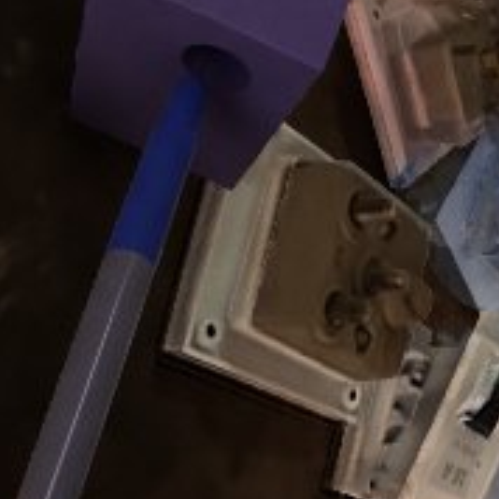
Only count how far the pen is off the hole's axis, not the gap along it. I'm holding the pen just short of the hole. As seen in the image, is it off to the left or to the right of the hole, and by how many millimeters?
To the left, 2.3 mm
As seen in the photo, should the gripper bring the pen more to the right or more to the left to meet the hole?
It should bring it more to the right.
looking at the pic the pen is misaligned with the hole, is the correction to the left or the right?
to the right
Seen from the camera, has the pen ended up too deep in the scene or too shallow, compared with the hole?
Too deep
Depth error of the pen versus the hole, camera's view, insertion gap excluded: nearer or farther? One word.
farther
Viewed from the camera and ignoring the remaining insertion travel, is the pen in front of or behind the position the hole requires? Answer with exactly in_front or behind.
behind
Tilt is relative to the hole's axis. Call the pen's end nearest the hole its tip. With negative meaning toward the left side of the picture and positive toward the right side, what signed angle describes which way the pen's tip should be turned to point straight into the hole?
+4°
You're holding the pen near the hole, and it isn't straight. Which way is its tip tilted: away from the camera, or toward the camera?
away
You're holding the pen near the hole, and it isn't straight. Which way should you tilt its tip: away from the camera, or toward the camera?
toward
